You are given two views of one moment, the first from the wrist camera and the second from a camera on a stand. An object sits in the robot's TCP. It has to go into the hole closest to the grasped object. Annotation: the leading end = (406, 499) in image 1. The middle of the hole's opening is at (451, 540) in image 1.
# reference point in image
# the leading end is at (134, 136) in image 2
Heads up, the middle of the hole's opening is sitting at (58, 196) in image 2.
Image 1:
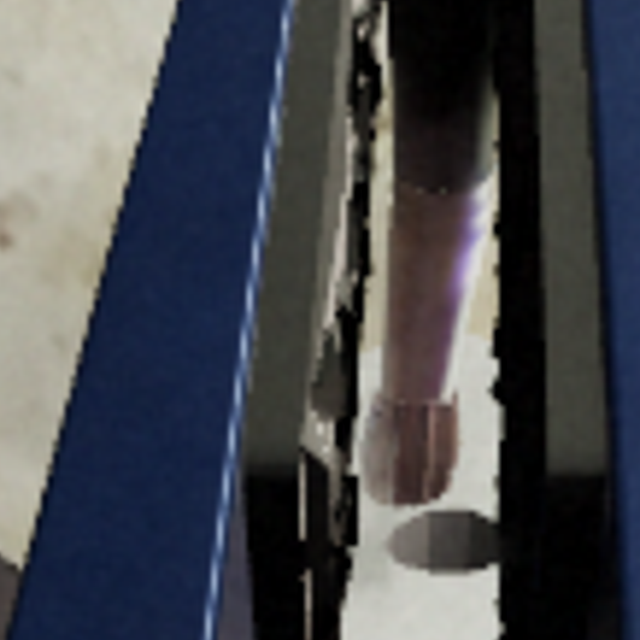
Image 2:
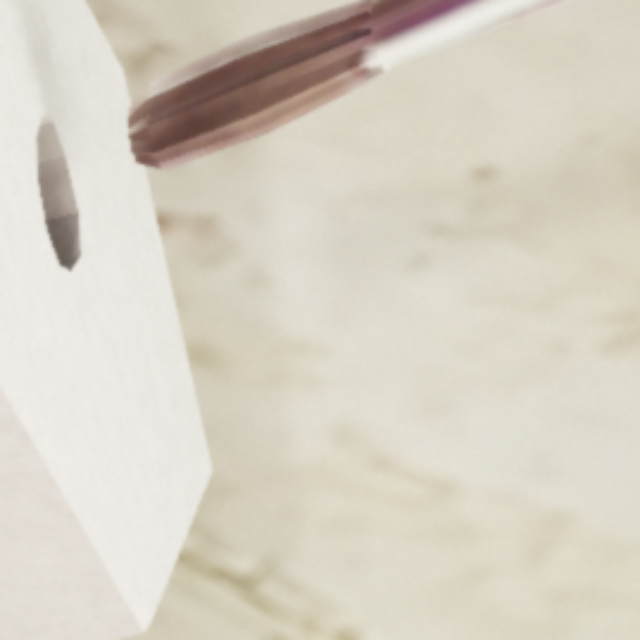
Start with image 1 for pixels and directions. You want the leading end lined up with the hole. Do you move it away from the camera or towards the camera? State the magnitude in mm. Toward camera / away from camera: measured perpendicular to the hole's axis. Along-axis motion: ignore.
0 mm
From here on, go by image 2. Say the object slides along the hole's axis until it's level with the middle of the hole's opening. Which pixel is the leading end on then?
(61, 157)
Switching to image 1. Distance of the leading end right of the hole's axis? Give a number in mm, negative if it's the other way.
-4
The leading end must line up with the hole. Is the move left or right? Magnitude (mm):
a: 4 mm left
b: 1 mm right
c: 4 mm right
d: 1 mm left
c
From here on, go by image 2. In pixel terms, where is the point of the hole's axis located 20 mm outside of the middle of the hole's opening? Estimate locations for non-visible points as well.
(368, 106)
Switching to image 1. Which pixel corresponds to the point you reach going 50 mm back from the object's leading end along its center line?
(421, 100)
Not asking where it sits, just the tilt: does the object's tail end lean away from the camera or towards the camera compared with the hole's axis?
towards
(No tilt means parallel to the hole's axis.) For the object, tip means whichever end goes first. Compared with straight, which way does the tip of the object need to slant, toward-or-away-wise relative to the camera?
Toward the camera
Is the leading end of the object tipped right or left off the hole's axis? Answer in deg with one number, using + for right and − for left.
-1
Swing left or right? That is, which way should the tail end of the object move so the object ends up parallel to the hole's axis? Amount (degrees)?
left, 1 deg
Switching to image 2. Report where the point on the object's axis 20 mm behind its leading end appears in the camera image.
(423, 14)
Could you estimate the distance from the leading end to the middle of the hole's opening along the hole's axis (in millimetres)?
5 mm
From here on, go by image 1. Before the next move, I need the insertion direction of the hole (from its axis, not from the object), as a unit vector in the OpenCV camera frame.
[0.02, 0.74, 0.67]
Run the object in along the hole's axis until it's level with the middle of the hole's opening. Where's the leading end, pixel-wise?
(405, 534)
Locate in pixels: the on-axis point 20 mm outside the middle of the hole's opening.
(460, 385)
